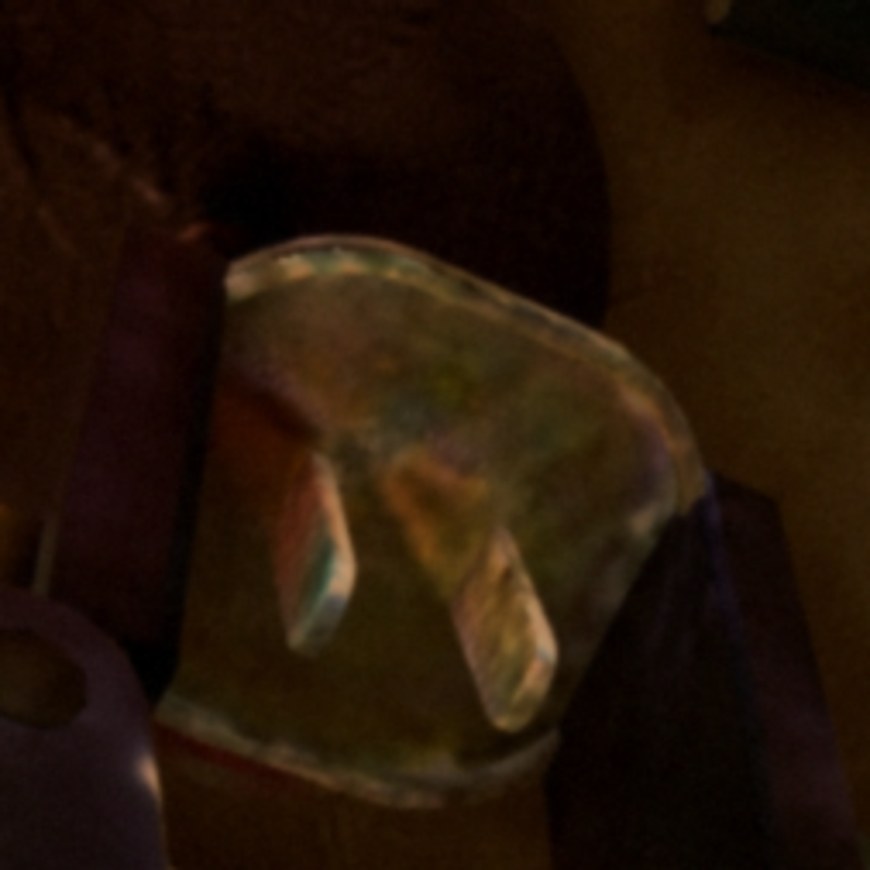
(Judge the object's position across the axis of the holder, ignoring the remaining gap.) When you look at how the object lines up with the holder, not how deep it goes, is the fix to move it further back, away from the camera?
Yes
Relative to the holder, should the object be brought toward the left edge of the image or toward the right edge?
It should be brought toward the left edge.
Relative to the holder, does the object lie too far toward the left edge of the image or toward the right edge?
It lies too far toward the right edge.
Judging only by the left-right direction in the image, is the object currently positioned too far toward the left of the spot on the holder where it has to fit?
No
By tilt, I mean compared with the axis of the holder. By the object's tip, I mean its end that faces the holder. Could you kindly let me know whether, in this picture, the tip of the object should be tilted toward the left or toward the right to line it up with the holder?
The tip should be tilted toward the left.
